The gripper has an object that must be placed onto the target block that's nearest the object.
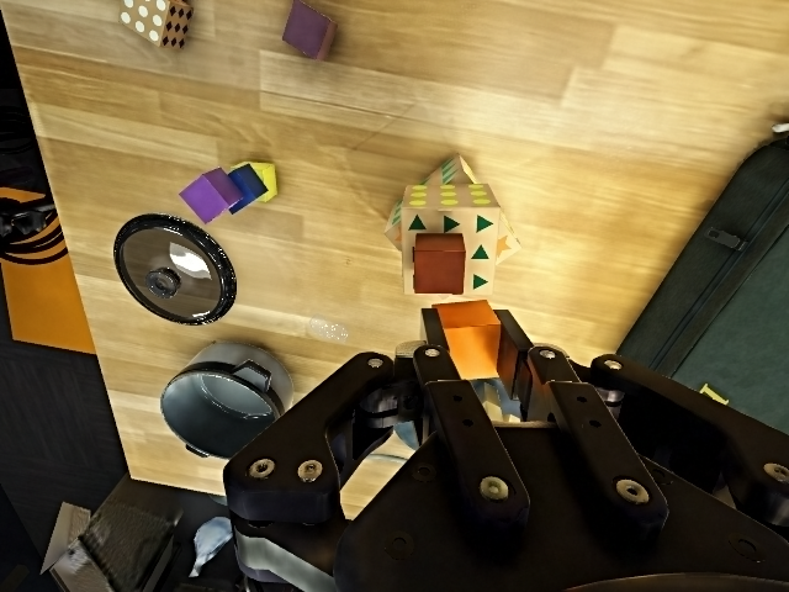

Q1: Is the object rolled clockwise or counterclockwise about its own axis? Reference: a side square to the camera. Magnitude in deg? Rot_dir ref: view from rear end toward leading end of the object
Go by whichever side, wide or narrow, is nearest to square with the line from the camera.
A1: Clockwise, 16°
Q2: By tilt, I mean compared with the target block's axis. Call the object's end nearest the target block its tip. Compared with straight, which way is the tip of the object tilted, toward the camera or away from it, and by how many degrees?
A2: Away from the camera, 6°
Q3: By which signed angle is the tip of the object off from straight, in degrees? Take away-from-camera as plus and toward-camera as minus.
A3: +6°
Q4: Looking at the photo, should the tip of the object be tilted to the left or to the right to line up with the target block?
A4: To the right.
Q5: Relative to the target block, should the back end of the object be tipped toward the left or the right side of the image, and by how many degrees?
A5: Toward the left side, 6 degrees
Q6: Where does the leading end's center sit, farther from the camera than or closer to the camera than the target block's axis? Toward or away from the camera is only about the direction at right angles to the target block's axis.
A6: Farther
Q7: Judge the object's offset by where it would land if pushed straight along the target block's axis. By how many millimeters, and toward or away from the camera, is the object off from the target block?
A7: 16.4 mm away from the camera.
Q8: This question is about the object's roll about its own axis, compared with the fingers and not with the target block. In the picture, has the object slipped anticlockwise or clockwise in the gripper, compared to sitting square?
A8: anticlockwise
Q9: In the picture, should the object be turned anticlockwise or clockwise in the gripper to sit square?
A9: clockwise
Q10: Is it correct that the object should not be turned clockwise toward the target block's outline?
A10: No
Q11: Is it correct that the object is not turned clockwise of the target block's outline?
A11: Yes
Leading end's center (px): [460, 326]
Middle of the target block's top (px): [439, 273]
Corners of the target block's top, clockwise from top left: [413, 250], [466, 250], [463, 294], [414, 294]
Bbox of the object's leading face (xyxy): [431, 299, 487, 351]
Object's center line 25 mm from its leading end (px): [469, 353]
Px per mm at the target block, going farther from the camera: 1.8
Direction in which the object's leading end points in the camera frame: [-0.01, -0.38, 0.93]
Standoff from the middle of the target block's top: 0.0249 m
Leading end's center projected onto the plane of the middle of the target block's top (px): [457, 299]
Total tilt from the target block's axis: 9°
